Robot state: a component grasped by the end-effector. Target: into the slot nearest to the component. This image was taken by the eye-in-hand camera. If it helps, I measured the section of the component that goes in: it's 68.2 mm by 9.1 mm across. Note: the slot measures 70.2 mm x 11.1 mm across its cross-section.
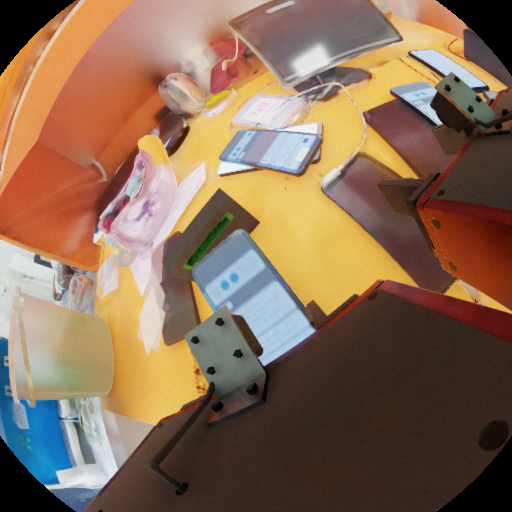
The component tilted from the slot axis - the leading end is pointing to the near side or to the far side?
Near side
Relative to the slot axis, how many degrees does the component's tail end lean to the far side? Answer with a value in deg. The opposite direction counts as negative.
14
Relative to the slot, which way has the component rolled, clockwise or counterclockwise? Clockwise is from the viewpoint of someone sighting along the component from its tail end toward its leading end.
Clockwise
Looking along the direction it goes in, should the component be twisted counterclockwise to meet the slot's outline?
Yes.
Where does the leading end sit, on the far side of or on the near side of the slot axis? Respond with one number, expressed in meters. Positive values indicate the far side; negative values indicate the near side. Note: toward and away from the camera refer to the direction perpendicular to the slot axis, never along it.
-0.0163
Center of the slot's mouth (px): [207, 242]
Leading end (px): [215, 249]
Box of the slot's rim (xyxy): [185, 215, 230, 266]
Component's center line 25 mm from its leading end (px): [229, 269]
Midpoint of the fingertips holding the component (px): [280, 344]
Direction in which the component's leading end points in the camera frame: [-0.56, -0.75, 0.35]
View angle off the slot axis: 45°
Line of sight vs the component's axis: 62°
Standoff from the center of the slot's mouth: 0.0303 m
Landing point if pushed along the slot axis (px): [203, 232]
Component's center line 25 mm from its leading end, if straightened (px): [228, 265]
